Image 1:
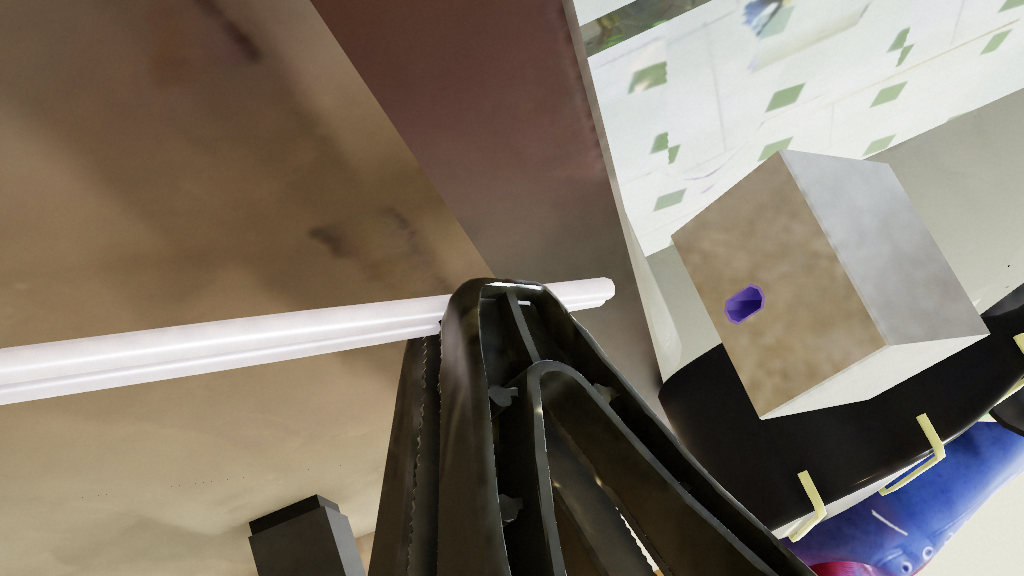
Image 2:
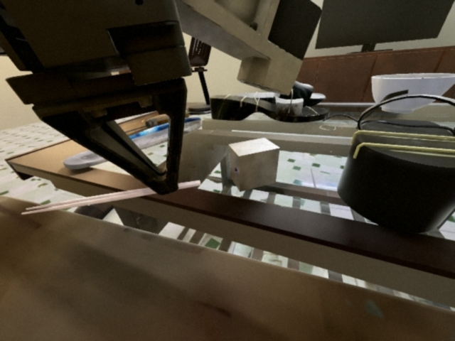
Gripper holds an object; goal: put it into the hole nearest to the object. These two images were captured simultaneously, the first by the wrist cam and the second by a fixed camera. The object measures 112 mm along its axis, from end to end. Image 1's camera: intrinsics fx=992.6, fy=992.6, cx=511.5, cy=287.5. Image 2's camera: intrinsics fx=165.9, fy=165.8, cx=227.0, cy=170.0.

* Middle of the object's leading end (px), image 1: [602, 291]
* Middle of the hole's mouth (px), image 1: [744, 304]
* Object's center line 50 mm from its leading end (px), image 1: [304, 333]
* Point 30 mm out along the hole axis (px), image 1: [623, 310]
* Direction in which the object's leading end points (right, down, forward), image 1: [0.70, -0.09, 0.71]
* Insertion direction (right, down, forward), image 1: [0.73, -0.02, 0.68]
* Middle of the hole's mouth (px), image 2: [236, 170]
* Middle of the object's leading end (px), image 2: [200, 182]
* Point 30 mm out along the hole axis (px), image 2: [202, 178]
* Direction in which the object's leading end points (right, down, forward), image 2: [0.95, -0.14, 0.28]
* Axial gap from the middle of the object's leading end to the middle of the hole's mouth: 32.1 mm
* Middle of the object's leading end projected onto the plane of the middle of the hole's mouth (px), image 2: [236, 174]
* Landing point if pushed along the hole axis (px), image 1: [733, 287]
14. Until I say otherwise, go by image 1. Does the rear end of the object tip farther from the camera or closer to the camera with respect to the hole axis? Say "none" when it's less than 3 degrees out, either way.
none
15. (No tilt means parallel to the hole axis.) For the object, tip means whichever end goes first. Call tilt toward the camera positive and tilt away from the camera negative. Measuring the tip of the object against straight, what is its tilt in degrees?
-2°
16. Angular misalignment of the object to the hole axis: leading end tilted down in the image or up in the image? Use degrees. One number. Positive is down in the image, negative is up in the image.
-4
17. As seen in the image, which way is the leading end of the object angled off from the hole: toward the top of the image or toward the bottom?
top
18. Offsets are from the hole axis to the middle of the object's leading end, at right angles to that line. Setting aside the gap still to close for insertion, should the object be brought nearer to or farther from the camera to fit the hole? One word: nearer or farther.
nearer
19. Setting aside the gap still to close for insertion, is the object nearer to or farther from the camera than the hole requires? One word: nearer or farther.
farther
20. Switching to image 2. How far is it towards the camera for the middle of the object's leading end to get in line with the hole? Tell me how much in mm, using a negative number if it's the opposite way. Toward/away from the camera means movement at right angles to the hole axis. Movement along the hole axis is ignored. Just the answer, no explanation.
1.5
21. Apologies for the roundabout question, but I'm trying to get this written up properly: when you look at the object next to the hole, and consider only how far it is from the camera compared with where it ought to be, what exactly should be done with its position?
Move it closer to the camera
